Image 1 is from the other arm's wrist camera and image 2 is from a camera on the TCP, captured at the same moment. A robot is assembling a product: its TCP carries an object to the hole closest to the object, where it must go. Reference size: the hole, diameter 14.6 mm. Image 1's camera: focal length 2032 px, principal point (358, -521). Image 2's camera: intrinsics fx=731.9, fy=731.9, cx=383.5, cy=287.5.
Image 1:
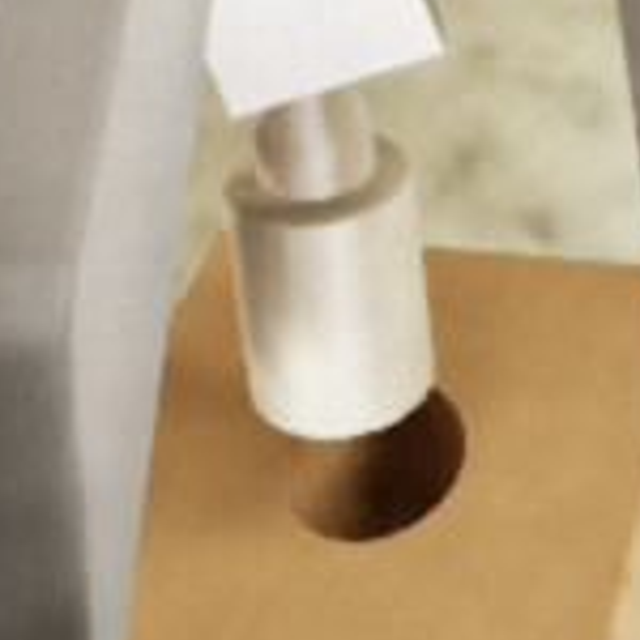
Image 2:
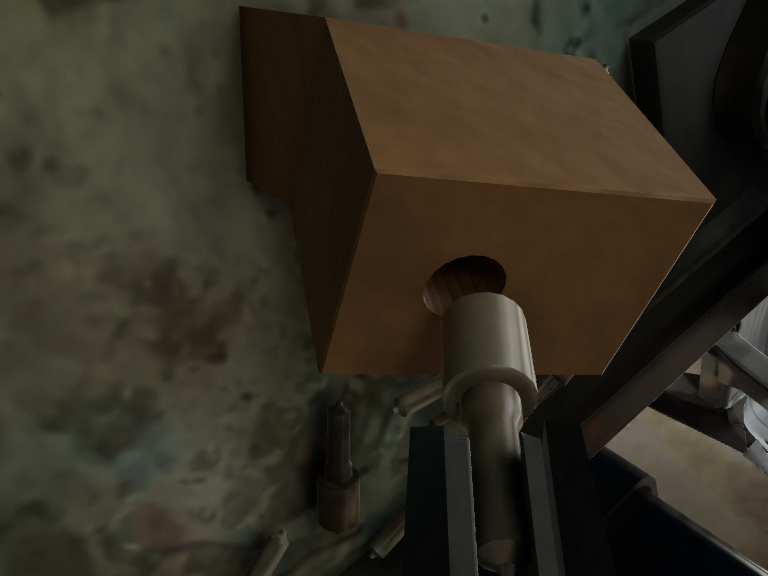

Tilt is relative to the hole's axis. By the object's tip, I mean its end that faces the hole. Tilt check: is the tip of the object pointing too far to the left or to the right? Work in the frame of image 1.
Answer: left

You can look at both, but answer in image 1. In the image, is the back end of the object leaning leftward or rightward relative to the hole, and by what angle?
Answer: Rightward, 11°

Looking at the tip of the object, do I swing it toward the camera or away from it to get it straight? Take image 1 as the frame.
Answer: Away
